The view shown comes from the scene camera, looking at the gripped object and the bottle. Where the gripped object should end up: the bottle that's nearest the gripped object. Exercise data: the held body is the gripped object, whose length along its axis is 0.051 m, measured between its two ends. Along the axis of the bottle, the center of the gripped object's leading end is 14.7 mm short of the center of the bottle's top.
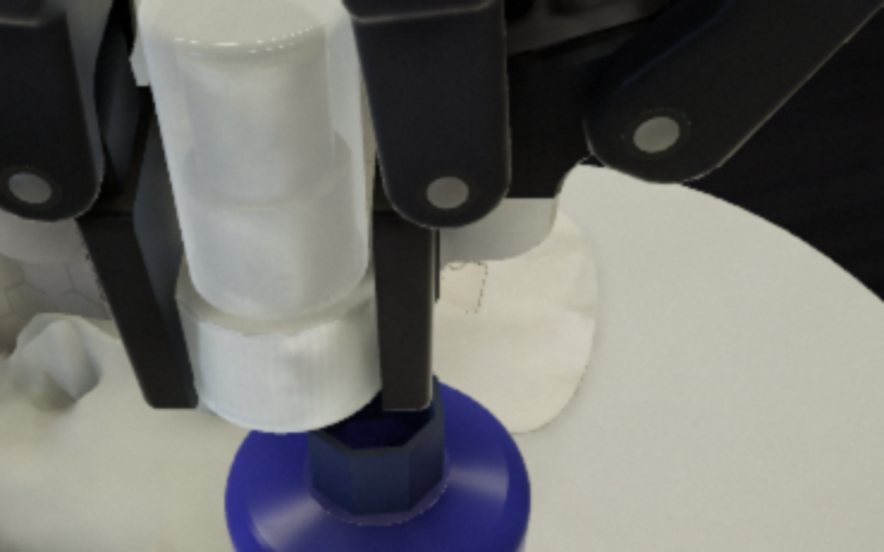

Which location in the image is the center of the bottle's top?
(373, 402)
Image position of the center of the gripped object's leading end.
(291, 356)
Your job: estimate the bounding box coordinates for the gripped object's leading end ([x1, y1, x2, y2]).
[190, 288, 392, 433]
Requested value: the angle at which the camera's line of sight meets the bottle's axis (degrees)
42 degrees
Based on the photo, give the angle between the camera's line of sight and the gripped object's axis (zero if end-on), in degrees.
45 degrees
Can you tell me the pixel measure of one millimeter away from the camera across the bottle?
4.9
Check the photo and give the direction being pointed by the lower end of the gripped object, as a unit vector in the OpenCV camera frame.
[0.03, 0.68, 0.73]
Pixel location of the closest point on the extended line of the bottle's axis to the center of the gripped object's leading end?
(371, 331)
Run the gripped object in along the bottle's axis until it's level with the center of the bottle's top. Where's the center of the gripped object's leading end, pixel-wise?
(300, 426)
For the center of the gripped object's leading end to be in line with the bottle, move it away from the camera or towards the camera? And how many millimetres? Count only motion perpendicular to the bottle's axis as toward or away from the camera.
away, 3.6 mm
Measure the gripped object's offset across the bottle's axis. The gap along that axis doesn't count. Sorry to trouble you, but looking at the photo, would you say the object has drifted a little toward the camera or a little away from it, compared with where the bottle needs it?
toward
